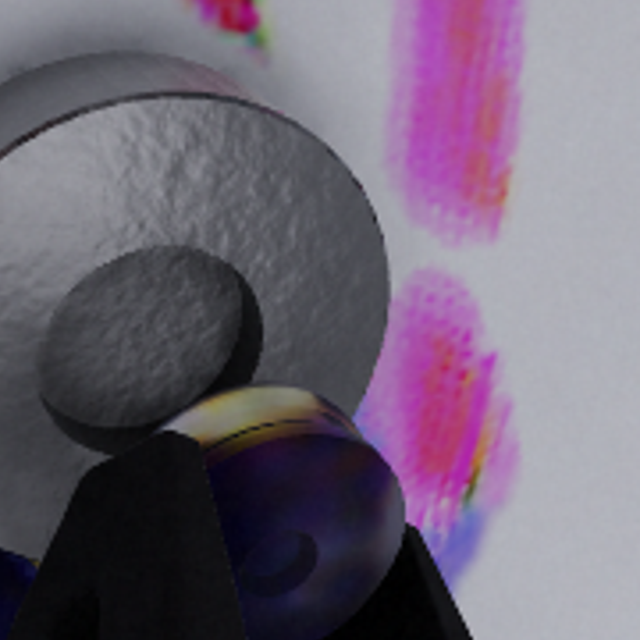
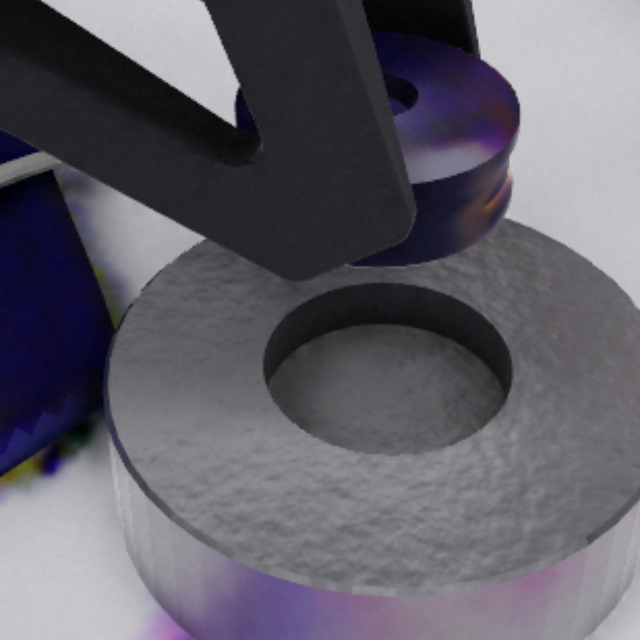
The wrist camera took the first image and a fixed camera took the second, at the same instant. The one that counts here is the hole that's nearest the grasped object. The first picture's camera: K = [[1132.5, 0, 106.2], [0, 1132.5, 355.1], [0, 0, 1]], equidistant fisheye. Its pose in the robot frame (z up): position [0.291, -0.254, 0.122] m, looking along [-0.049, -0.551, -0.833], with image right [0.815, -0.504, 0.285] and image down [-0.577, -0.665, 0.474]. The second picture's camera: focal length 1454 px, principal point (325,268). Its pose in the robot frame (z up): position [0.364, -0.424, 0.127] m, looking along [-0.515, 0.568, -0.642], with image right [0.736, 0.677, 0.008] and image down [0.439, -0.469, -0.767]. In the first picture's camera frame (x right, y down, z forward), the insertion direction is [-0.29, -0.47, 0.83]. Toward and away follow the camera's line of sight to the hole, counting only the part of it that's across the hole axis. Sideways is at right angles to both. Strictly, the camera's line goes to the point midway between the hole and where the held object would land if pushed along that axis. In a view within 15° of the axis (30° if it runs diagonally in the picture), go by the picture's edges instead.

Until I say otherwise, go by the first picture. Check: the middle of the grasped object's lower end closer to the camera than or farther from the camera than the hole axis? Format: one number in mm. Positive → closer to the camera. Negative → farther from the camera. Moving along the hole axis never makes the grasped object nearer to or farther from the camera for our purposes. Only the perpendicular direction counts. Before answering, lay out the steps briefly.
The first picture: leading end at (237,496), hole at (153,356)
The second picture: leading end at (374,190), hole at (387,363)
Let g be the gap along the axis, d the offset away from the first picture's camera, and s the offset to the right in the first picture
s ≈ -0.8 mm
In the first picture it looks 16.6 mm out along the axis: 0.57 g + 0.82 d = 16.6
In the second picture it looks 17.5 mm out along the axis: 0.72 g - 0.52 d - 0.45 s = 17.5
Solving: g = 25.6 mm, d = 2.5 mm
=> -2.5
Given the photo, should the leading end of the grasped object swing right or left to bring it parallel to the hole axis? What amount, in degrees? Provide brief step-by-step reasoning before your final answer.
Leading end at (237,496)
10 mm back along its center line: (274,555)
If it were straight, that would be at (276,556)
The difference has a component of 1.8 px left
At about 10.55 px/mm, that's 1.8 / 10.55 = 0.2 mm
Its tail end leans asin(0.2 / 10) = 1° that way, so its leading end points right
=> 1 degree left
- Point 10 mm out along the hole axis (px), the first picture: (181,399)
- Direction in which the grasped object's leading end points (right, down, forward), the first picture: [-0.26, -0.47, 0.84]
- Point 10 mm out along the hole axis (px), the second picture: (390,297)
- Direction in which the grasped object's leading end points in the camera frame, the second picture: [-0.01, 0.78, 0.62]
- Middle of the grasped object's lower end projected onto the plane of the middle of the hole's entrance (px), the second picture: (367,370)
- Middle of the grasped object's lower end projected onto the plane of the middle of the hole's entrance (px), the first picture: (156,374)
